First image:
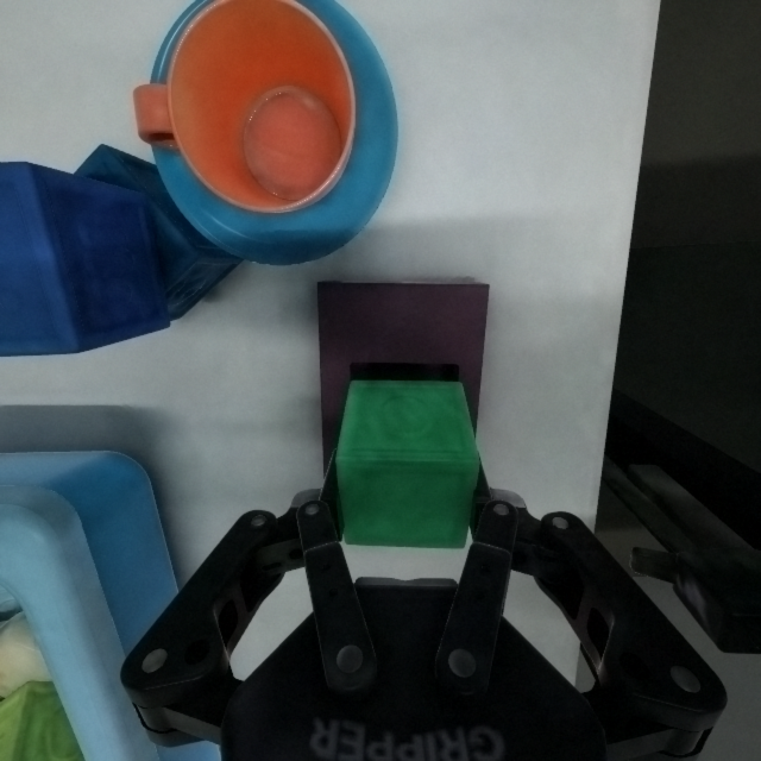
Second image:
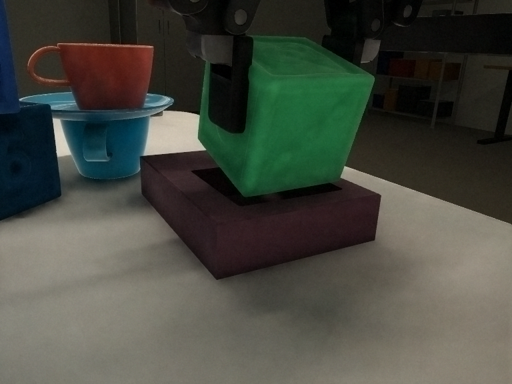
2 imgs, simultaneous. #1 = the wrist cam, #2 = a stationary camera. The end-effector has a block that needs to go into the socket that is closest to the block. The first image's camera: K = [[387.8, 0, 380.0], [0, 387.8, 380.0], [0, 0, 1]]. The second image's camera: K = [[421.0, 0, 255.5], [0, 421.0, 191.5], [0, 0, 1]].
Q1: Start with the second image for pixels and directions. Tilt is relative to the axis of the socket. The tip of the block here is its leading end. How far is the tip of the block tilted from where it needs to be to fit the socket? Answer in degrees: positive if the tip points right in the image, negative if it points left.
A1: -8°
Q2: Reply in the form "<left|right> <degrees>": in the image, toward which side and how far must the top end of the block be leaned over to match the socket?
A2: left 8
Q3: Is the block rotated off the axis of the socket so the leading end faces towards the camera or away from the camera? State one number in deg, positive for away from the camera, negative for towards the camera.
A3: +15
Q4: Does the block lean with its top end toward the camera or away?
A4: toward
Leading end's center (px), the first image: (404, 422)
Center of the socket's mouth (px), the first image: (403, 414)
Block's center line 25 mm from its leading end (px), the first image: (404, 457)
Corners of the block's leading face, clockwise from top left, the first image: (350, 378), (462, 380), (452, 461), (355, 459)
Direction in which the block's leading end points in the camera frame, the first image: [0.05, -0.55, 0.83]
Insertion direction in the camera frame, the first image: [0.04, -0.29, 0.96]
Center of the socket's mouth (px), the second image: (263, 179)
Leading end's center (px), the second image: (266, 160)
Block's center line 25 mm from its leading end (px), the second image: (276, 114)
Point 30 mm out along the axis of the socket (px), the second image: (266, 120)
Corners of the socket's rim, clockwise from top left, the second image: (189, 170), (280, 160), (344, 189), (239, 206)
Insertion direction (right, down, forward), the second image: [-0.04, 0.94, 0.33]
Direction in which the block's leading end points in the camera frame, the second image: [-0.17, 0.81, 0.56]
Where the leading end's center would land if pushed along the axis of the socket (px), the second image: (265, 179)
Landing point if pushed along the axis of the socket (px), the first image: (404, 415)
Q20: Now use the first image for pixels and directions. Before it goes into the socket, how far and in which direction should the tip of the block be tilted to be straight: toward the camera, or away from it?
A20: 17° away from the camera
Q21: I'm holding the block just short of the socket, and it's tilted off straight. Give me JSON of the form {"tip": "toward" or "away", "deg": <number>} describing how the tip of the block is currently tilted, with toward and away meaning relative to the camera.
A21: {"tip": "toward", "deg": 17}
